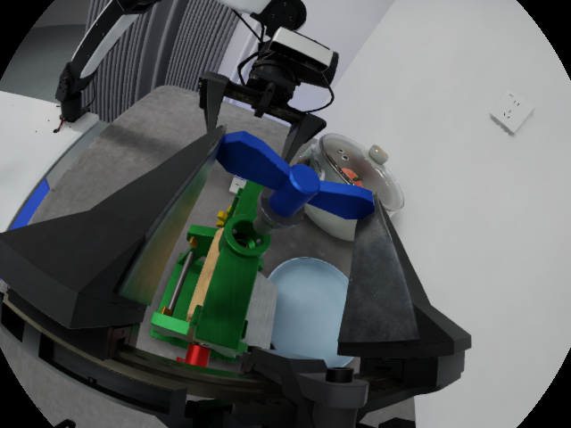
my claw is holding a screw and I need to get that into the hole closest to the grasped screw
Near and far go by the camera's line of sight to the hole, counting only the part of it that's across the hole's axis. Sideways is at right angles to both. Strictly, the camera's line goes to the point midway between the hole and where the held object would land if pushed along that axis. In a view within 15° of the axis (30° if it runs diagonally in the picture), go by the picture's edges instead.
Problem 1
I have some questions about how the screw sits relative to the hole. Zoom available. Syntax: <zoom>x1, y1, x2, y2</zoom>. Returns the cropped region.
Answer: <zoom>200, 160, 320, 280</zoom>
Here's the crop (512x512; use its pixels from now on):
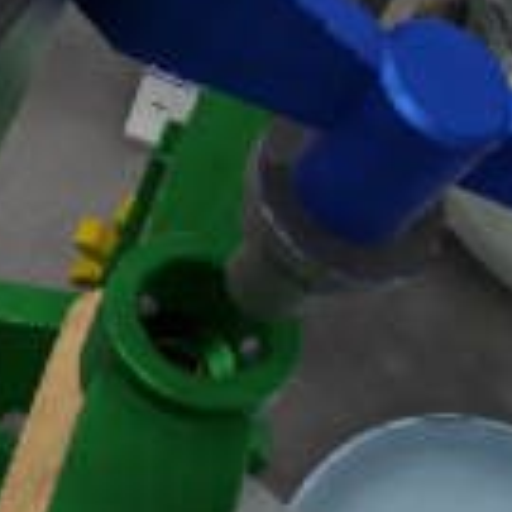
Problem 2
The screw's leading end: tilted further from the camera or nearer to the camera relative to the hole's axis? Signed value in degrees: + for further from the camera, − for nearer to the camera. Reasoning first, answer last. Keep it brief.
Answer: If it were straight, the screw would be seen about 41° from end-on
It's seen about 31° from end-on
Its back end leans 41 - 31 = 10° nearer to the camera, so its leading end points further from the camera
Final answer: 10
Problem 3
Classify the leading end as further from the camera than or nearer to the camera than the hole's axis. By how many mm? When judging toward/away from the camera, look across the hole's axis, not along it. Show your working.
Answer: Leading end at (263, 286), hole at (206, 314)
Gap along the axis ≈ 7.7 mm
Pushed straight in, it lands at (244, 315)
Its miss has a component of 18.8 px further from the camera
Scale that way ≈ 5.41 px/mm
Offset = 18.8 / 5.41 = 3.5 mm
Final answer: further, 3.5 mm
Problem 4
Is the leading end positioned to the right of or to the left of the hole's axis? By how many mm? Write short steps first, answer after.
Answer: Leading end at (263, 286), hole at (206, 314)
Gap along the axis ≈ 7.7 mm
Pushed straight in, it lands at (244, 315)
Its miss has a component of 32.3 px to the right
Scale that way ≈ 6.93 px/mm
Offset = 32.3 / 6.93 = 4.7 mm
Final answer: right, 4.7 mm
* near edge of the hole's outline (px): (175, 363)
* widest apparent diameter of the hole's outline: 140 px
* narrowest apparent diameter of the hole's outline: 109 px
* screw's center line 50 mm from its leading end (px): (441, 89)
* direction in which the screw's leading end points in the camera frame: [-0.43, 0.43, 0.79]
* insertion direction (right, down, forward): [-0.44, 0.59, 0.67]
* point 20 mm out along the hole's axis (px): (256, 231)
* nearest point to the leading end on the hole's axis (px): (224, 284)
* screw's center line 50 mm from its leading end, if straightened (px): (440, 20)
